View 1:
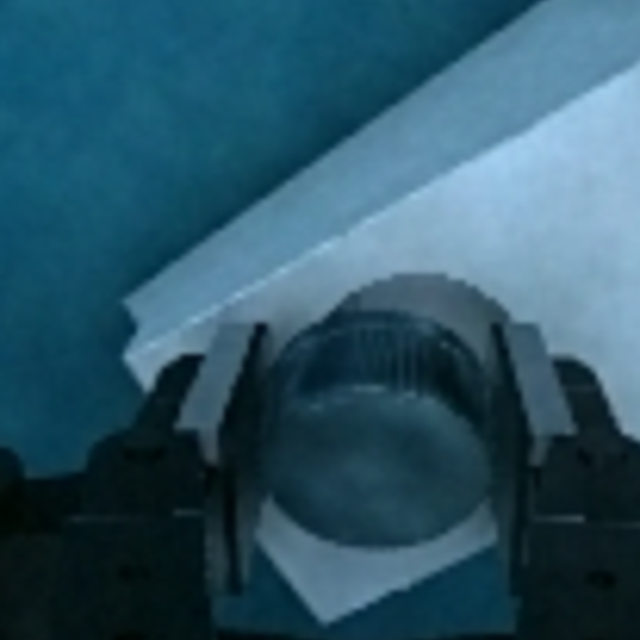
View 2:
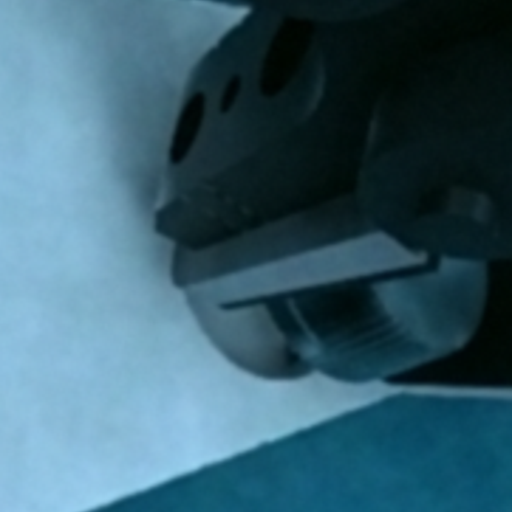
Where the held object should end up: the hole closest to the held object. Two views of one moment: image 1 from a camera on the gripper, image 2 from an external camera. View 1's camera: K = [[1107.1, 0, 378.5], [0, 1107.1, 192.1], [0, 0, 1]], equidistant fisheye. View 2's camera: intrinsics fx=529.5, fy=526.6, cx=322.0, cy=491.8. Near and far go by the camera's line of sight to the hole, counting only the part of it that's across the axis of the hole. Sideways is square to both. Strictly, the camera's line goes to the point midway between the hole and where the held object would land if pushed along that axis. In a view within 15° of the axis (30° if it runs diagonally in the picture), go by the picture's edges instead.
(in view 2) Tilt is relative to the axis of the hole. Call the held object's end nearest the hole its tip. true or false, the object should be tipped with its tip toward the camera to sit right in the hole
false
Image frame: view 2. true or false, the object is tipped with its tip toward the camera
true
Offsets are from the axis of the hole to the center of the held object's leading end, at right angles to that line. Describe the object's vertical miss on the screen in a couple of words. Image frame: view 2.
Too far down
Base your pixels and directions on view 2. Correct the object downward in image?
No
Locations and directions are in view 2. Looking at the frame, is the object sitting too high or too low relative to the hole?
Too low
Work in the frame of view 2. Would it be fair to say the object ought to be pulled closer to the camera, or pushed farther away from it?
pulled
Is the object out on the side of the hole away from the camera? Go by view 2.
Yes
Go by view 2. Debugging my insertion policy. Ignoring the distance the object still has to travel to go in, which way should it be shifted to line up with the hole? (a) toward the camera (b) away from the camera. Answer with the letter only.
a
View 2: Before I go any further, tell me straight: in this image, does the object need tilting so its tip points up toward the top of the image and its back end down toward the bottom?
Yes
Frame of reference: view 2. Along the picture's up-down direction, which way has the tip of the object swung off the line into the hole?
Downward
